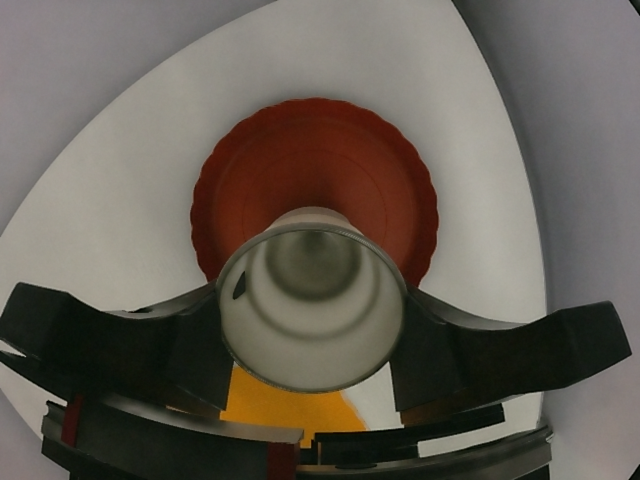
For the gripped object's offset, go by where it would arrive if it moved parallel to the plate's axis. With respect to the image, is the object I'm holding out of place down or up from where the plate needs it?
down
